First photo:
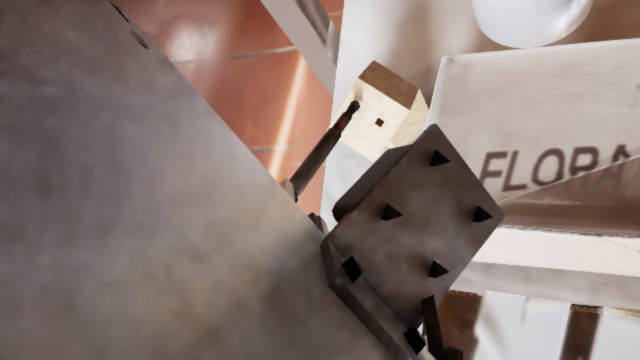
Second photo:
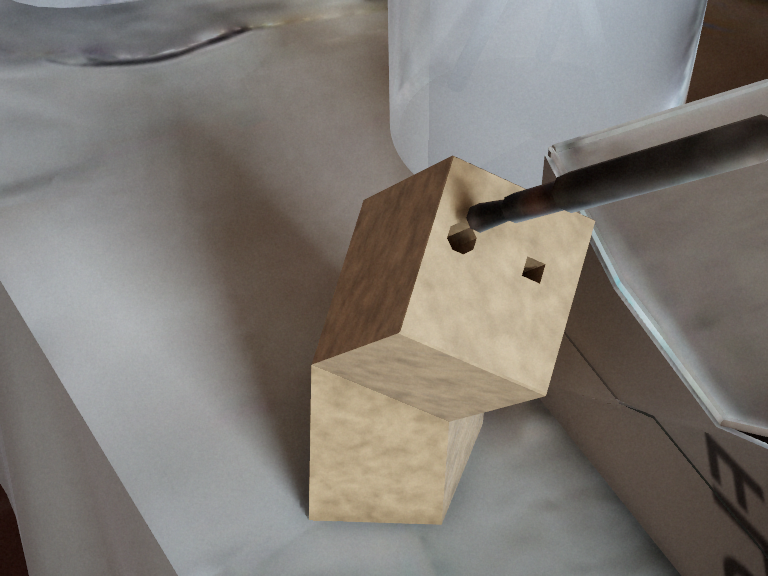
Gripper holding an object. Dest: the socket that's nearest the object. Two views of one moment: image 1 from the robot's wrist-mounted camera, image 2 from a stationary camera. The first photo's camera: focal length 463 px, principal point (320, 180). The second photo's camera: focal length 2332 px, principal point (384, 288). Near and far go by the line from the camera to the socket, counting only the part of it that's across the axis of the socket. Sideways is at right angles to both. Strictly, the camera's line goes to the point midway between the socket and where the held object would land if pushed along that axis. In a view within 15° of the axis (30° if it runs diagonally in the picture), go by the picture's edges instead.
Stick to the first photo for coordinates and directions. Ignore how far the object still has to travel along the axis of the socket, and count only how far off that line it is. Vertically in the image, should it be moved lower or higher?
Lower

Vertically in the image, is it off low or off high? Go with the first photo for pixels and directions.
High

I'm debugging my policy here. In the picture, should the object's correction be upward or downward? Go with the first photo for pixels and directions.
Downward

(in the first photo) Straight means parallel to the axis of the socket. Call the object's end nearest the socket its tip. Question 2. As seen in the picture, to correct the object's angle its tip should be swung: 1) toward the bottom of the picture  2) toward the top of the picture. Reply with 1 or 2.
1

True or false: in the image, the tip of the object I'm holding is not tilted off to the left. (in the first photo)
True

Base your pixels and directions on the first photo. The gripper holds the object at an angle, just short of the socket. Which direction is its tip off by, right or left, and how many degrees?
Right, 2 degrees

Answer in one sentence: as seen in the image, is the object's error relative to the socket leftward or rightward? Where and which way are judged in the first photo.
Its error is rightward.

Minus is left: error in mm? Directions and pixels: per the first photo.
2.0 mm

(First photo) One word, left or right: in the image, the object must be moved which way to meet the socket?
left
